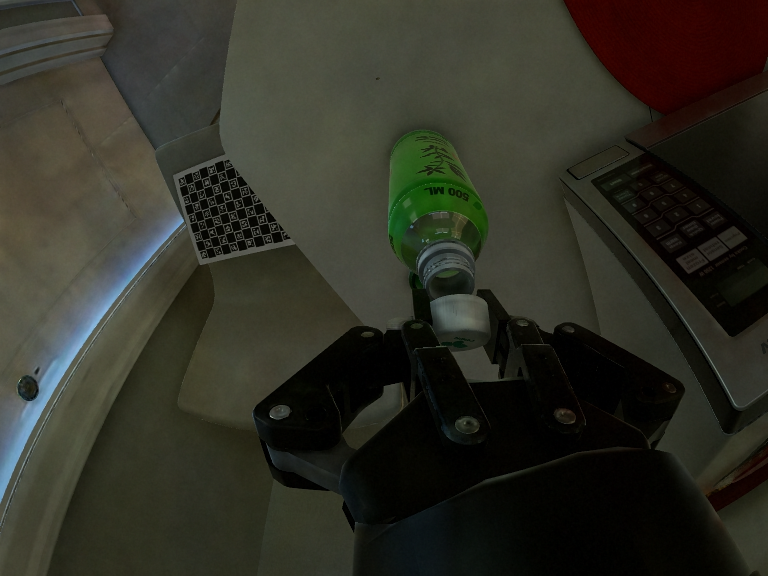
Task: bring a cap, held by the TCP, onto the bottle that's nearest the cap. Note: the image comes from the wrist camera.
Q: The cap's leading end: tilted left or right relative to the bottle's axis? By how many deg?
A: 5° right

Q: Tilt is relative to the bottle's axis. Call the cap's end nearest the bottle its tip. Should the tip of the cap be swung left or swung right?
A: It should be swung left.

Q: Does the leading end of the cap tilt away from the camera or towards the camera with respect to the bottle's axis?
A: Towards

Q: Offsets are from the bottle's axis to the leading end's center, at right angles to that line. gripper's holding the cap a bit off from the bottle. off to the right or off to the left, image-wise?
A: to the right

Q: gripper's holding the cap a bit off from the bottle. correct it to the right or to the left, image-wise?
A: to the left
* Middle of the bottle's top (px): (450, 287)
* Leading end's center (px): (456, 307)
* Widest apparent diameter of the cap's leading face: 63 px
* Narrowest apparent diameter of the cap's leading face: 27 px
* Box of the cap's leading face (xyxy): [424, 292, 487, 320]
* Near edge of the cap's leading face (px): (452, 293)
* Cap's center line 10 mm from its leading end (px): (457, 327)
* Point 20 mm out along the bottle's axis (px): (455, 315)
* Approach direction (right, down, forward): [0.03, -0.63, 0.77]
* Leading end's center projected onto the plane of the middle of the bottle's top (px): (452, 287)
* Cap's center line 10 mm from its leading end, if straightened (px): (458, 322)
